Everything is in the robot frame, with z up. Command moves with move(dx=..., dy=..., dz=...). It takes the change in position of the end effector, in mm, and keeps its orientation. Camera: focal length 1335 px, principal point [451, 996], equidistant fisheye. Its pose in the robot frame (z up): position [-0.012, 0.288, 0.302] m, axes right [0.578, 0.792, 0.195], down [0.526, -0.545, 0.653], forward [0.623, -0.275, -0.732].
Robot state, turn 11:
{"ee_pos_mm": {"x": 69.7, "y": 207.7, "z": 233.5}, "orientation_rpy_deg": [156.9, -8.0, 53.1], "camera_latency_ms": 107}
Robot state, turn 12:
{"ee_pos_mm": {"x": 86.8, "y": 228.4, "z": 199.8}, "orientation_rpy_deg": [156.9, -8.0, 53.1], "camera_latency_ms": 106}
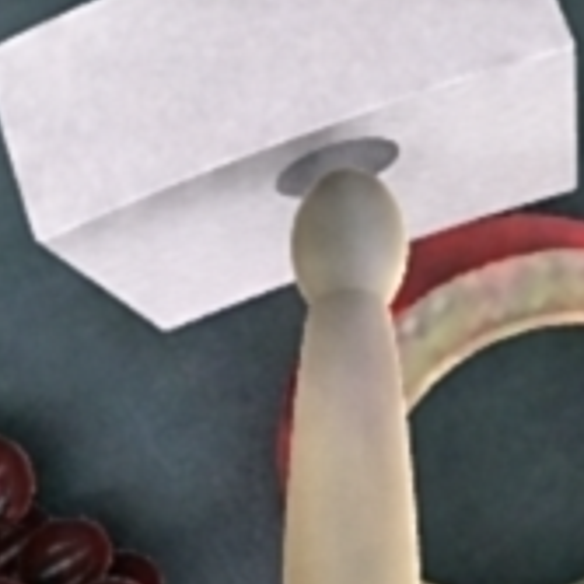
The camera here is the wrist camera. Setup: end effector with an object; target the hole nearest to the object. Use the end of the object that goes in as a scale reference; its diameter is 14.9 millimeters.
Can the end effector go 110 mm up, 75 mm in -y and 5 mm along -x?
move(dx=-5.0, dy=-75.0, dz=110.0)
